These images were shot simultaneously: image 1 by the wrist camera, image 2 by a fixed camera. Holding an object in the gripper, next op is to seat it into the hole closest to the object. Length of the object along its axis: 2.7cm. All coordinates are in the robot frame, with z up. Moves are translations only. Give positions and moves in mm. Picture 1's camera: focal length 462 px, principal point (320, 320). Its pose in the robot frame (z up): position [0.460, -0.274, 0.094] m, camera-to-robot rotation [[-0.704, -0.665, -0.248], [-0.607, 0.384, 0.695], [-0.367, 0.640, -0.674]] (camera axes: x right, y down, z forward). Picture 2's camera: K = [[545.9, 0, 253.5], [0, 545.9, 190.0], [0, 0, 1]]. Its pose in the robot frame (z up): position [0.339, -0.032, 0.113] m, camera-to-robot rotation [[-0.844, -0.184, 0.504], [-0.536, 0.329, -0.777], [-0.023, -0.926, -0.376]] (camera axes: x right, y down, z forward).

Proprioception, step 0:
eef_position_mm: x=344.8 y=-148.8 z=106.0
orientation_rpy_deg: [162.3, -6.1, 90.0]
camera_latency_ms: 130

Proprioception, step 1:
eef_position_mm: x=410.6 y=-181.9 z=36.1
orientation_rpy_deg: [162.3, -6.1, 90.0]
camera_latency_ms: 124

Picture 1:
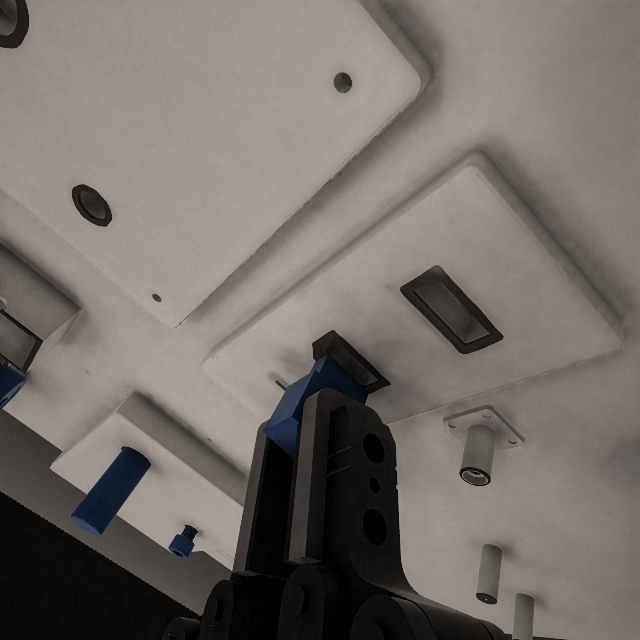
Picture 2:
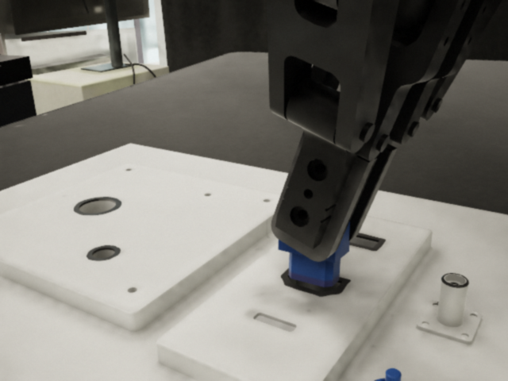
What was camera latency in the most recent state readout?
124 ms
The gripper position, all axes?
x=410.6 y=-181.9 z=36.1
